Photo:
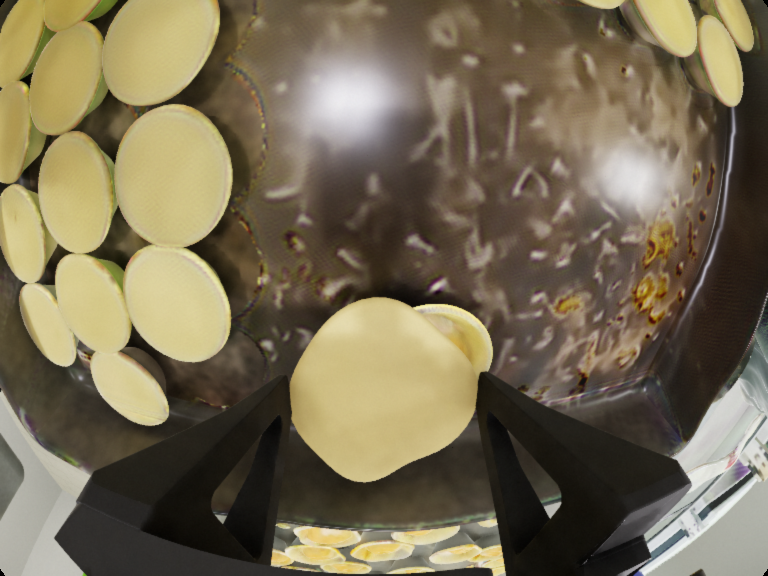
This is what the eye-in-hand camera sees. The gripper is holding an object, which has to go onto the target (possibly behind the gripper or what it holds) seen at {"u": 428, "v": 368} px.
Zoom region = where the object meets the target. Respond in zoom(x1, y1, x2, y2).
zoom(170, 176, 570, 576)
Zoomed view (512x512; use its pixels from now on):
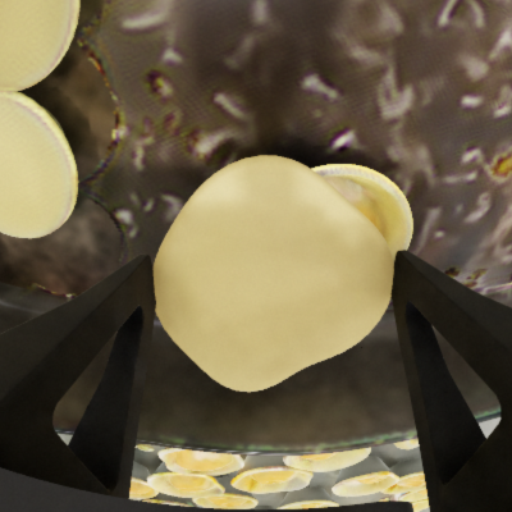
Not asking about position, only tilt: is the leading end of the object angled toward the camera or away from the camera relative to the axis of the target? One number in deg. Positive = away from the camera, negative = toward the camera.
+11.4
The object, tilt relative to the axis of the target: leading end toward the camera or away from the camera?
Away
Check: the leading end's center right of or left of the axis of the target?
Left
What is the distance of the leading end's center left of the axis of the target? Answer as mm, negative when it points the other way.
+17.7
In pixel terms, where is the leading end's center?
(274, 273)
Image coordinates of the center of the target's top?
(330, 246)
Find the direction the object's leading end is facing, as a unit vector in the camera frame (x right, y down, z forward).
[-0.01, -0.24, 0.97]
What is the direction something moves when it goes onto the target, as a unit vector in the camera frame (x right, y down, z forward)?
[-0.07, -0.42, 0.91]
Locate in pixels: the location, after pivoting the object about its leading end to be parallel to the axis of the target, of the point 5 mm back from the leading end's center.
(275, 285)
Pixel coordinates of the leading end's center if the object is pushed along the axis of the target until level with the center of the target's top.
(272, 250)
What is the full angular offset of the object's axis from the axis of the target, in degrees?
11.5
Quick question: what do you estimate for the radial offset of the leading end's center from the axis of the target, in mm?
17.9
